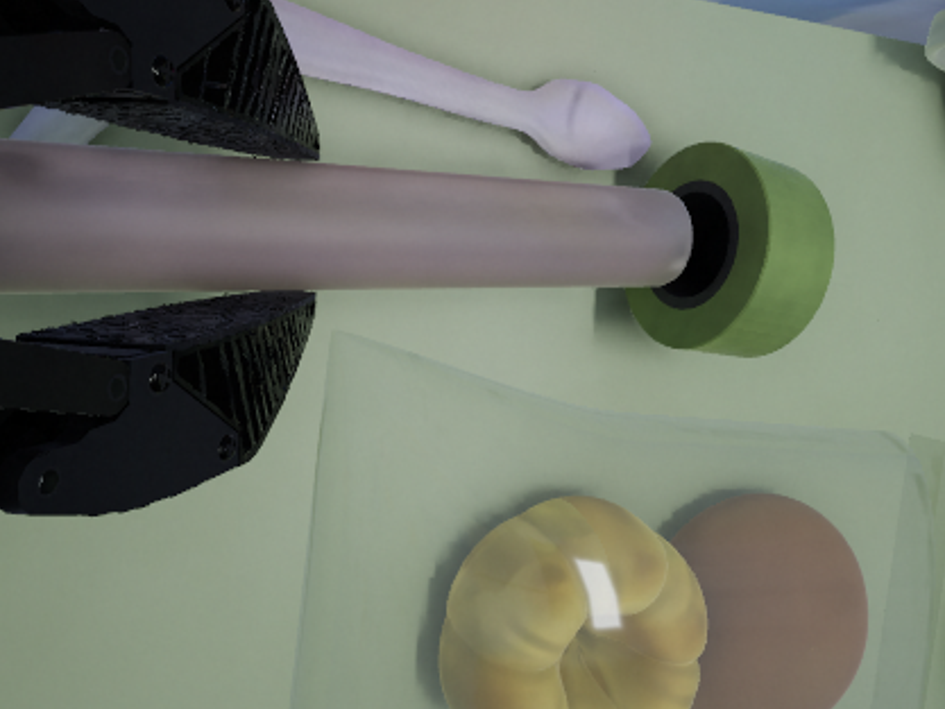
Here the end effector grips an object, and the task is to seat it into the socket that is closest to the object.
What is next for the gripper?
Tilt the object's back end 9° toward the top of the picture, pivoting on its leading end. Move the object 2.8 mm away from the viewer. Then slide it straight in.

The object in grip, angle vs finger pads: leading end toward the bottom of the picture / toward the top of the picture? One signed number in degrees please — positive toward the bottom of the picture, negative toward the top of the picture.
0

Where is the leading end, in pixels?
[663, 238]

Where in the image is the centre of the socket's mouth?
[688, 244]

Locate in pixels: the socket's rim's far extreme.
[653, 236]

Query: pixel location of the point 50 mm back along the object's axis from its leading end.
[524, 233]

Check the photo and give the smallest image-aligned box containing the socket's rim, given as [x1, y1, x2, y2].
[651, 192, 729, 297]

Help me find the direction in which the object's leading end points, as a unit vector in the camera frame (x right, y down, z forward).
[0.81, -0.01, 0.59]

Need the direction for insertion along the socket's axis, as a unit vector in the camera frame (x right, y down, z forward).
[0.78, 0.13, 0.61]

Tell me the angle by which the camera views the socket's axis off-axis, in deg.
47°

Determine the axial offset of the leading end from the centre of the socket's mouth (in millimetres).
13.5 mm

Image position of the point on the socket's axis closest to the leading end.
[657, 237]

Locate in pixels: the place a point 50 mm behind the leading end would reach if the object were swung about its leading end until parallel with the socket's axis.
[529, 206]

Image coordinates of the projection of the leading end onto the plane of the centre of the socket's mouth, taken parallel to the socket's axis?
[694, 245]
